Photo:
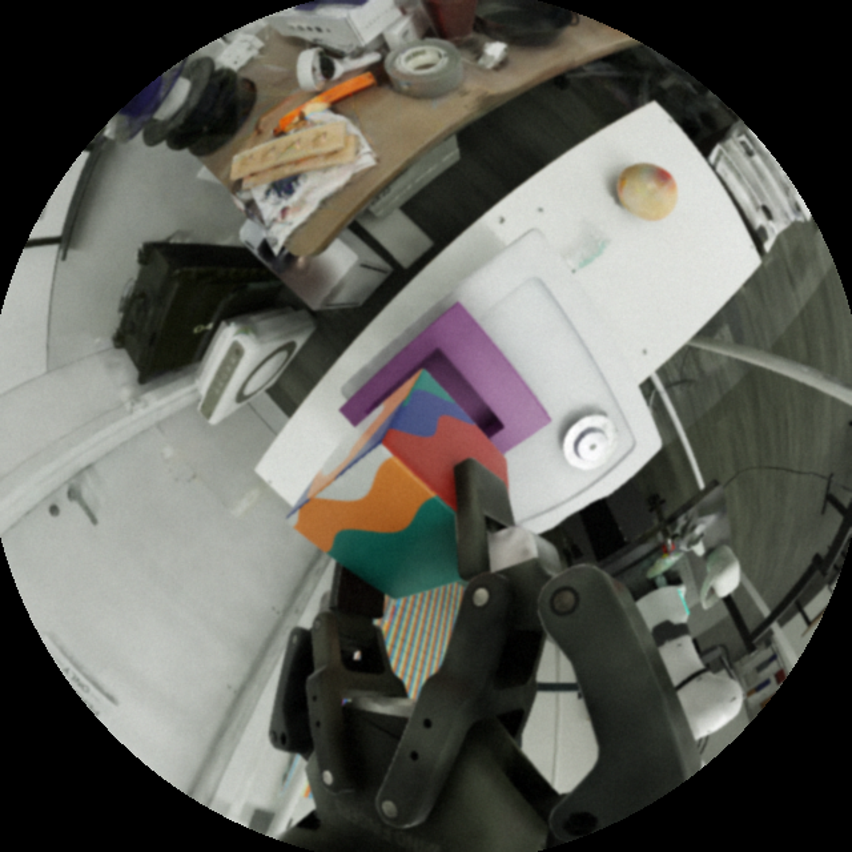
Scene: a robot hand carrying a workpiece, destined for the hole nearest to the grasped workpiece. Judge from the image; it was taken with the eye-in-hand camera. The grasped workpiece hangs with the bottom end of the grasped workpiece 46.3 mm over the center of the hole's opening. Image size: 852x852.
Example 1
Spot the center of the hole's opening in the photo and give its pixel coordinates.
(433, 419)
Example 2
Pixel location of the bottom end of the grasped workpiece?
(421, 449)
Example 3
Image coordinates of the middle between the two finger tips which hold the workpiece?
(415, 500)
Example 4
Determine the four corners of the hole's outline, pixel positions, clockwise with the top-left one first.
(363, 411), (437, 346), (505, 427), (428, 479)
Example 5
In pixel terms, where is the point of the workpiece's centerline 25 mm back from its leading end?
(409, 484)
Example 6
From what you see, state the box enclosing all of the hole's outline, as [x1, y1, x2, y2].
[363, 346, 505, 479]
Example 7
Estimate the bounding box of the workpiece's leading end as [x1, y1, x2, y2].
[341, 366, 508, 510]
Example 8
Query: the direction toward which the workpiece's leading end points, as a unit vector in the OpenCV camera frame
[0.17, -0.49, 0.86]
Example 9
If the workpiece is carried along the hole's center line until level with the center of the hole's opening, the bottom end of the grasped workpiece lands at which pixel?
(434, 412)
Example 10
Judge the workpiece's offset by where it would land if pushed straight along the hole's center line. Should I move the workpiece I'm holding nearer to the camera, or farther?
I should move it farther.
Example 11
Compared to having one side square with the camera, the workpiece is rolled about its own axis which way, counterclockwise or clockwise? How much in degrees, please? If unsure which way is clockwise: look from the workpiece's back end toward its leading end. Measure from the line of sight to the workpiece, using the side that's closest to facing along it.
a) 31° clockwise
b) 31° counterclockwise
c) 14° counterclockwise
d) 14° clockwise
a
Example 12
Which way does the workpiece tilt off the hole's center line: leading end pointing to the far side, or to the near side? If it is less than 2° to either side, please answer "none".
near side
